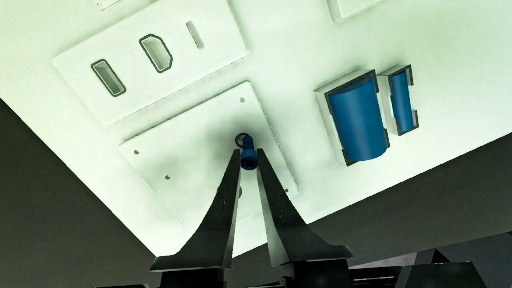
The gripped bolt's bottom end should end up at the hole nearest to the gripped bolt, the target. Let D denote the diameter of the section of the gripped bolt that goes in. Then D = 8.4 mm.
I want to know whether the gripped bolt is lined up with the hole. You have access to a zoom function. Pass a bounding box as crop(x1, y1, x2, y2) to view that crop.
crop(190, 90, 290, 190)
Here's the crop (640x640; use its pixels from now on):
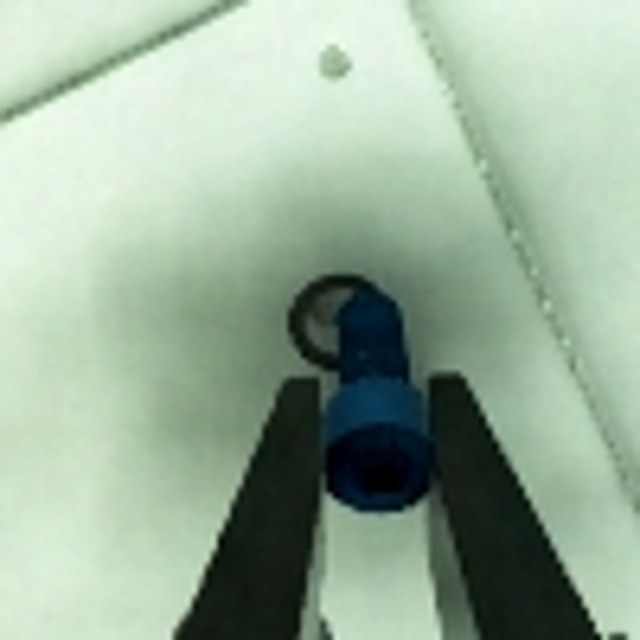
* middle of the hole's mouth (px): (340, 323)
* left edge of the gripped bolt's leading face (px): (335, 323)
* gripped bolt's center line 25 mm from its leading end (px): (377, 446)
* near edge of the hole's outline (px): (334, 290)
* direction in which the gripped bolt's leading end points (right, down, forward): [-0.07, -0.56, 0.82]
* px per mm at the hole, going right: 8.0
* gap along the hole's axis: 2.0 mm
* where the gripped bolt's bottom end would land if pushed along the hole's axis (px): (367, 312)
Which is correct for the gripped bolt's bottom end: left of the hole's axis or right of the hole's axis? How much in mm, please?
right, 3.6 mm
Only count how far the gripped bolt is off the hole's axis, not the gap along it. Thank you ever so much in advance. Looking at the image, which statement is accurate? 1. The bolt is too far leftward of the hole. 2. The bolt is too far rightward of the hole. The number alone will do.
2
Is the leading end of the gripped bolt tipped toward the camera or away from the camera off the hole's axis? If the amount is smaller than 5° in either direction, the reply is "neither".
toward
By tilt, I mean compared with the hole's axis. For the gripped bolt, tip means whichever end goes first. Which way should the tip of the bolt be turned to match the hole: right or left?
Left
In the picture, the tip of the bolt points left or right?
right
